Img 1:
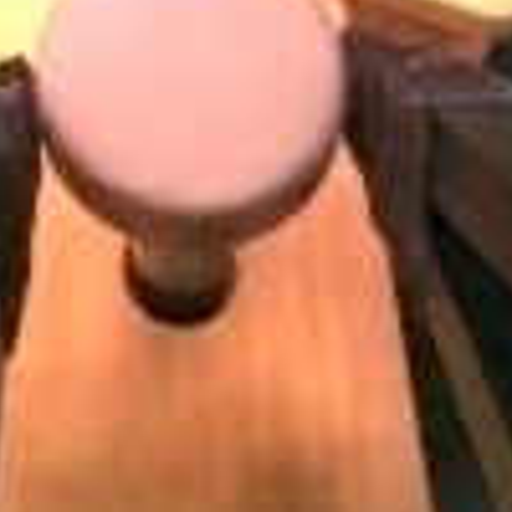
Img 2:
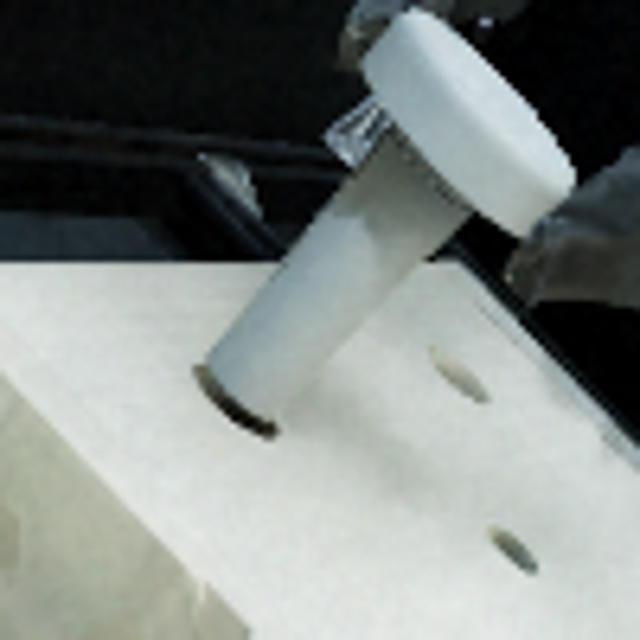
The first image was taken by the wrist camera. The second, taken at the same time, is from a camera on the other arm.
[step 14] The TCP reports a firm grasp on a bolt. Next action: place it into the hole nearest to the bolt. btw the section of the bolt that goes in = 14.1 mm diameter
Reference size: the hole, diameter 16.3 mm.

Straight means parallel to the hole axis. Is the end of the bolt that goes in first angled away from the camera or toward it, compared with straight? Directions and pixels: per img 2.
toward
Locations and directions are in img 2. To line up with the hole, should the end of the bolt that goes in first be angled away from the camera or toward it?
away
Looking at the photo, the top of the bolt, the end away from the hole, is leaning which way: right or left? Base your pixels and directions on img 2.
right
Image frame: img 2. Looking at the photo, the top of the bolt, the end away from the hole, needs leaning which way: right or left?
left
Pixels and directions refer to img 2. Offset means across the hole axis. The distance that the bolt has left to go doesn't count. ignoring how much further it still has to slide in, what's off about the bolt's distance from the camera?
it's too close
